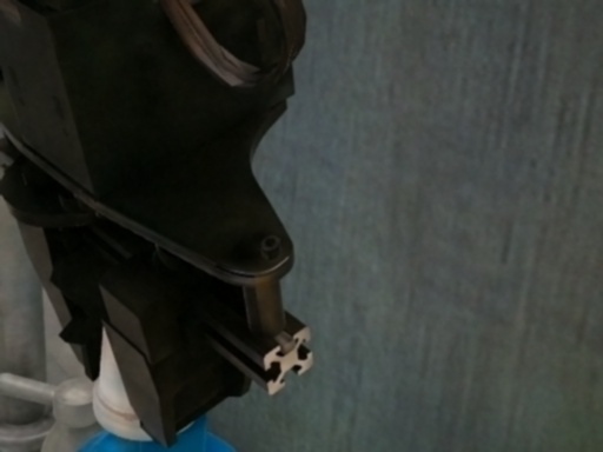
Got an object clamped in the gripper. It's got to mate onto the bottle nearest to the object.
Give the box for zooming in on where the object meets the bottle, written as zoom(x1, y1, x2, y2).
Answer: zoom(30, 232, 250, 452)
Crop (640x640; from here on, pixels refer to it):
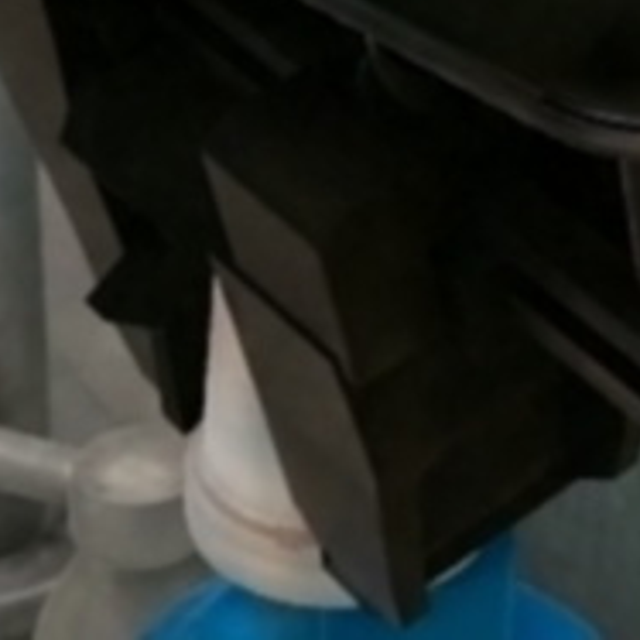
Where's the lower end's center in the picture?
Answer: (345, 504)
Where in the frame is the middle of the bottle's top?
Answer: (418, 529)
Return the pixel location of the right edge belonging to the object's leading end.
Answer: (501, 501)
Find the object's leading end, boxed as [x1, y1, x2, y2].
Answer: [186, 407, 501, 612]
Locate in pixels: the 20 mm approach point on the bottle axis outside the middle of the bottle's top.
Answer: (425, 319)
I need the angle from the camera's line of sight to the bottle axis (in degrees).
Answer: 53°
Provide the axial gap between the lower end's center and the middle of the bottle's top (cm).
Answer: 0.17 cm
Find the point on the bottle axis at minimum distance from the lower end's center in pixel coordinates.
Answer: (419, 512)
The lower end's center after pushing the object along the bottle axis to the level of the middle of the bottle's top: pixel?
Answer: (344, 521)
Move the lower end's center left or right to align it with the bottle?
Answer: Right
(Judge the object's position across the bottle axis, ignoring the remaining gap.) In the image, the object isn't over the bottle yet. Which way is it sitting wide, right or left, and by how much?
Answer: Left, 5.9 mm
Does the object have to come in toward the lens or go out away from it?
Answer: in
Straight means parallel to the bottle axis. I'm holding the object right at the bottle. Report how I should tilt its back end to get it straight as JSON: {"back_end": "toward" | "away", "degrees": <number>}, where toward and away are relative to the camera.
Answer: {"back_end": "away", "degrees": 3}
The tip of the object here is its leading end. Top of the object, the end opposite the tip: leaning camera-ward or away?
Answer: Camera-ward
